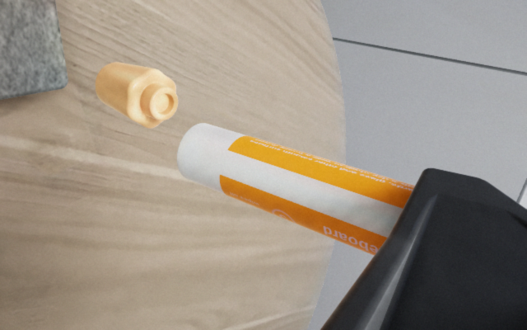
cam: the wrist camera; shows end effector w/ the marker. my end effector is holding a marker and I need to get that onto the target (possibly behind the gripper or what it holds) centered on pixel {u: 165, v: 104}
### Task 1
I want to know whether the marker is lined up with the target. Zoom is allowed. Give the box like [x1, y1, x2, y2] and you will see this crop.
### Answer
[90, 20, 320, 250]
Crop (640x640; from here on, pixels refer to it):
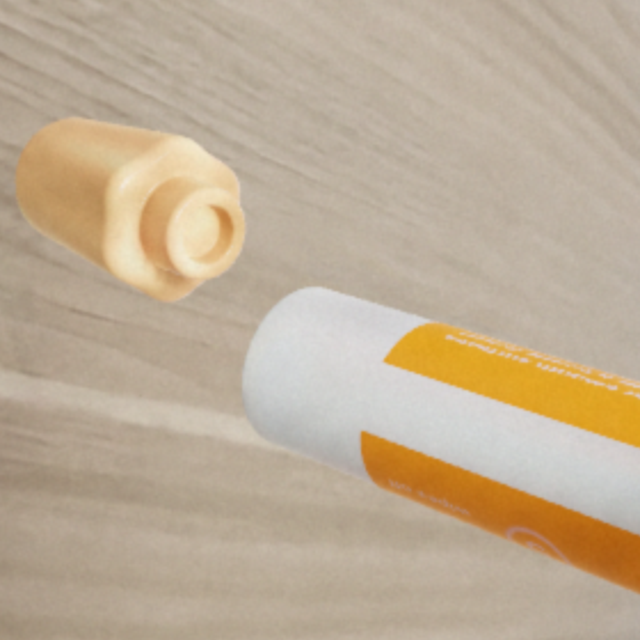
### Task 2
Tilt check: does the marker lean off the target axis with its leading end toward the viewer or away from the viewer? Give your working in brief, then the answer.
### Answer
If it were straight, the marker would be seen about 46° from end-on
It's seen about 49° from end-on
Its tail end leans 49 - 46 = 3° away from the viewer, so its leading end points toward the viewer
Answer: toward
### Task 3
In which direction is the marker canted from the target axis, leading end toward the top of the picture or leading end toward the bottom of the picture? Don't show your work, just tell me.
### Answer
down
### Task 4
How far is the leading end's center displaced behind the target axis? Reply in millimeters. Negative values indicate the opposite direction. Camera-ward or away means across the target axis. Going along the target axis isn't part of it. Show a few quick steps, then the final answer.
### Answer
Leading end at (300, 366), target at (209, 235)
Gap along the axis ≈ 17.1 mm
Pushed straight on, it lands at (204, 320)
Its miss has a component of 29.1 px away from the viewer
Scale that way ≈ 6.9 px/mm
Offset = 29.1 / 6.9 = 4.2 mm
Answer: 4.2
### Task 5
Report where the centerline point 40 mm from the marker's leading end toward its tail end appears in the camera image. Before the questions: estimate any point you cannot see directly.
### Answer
(623, 481)
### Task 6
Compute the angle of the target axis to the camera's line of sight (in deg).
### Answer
39°
